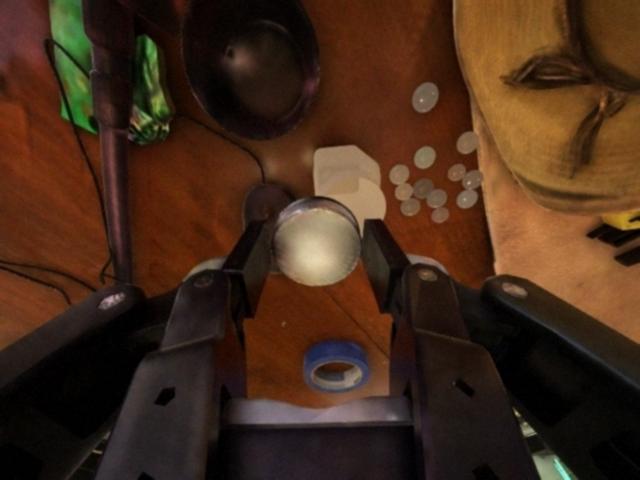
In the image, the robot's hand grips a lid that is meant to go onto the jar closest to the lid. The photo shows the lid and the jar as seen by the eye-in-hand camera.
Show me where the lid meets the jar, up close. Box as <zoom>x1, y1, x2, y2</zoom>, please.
<zoom>190, 110, 390, 310</zoom>
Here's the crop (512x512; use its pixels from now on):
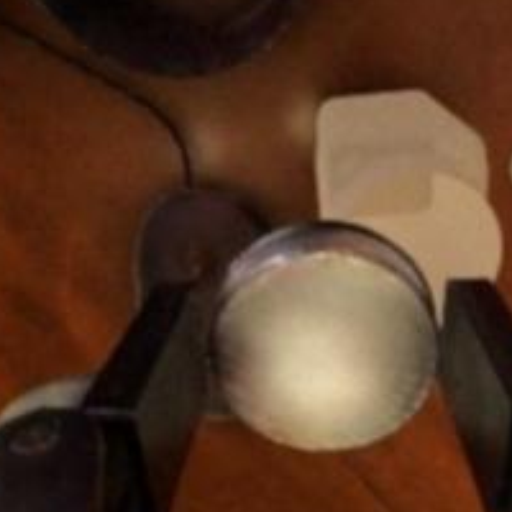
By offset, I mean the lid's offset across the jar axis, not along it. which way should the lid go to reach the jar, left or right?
right
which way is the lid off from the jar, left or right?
left
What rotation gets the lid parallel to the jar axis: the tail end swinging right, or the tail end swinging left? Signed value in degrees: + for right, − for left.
0
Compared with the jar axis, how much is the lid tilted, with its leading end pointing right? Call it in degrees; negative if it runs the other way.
0
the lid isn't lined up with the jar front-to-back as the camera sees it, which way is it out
back, away from the camera
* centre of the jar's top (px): [416, 260]
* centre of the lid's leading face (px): [324, 328]
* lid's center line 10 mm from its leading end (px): [324, 354]
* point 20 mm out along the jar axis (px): [431, 299]
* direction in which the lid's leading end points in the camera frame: [-0.01, -0.48, 0.88]
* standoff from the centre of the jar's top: 19 mm
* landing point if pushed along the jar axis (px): [325, 288]
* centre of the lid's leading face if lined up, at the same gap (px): [430, 296]
